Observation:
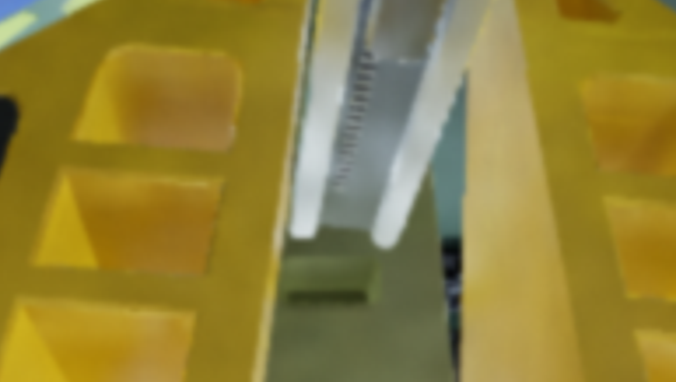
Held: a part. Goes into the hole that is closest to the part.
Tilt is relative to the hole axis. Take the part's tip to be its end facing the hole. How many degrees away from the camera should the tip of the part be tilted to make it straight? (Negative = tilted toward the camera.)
-6.0°

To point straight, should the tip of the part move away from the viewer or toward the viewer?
toward

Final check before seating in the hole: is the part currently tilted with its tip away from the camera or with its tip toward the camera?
It is tilted with its tip 6.0° away from the camera.

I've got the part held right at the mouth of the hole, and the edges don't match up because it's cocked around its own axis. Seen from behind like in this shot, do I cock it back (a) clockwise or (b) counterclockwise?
b
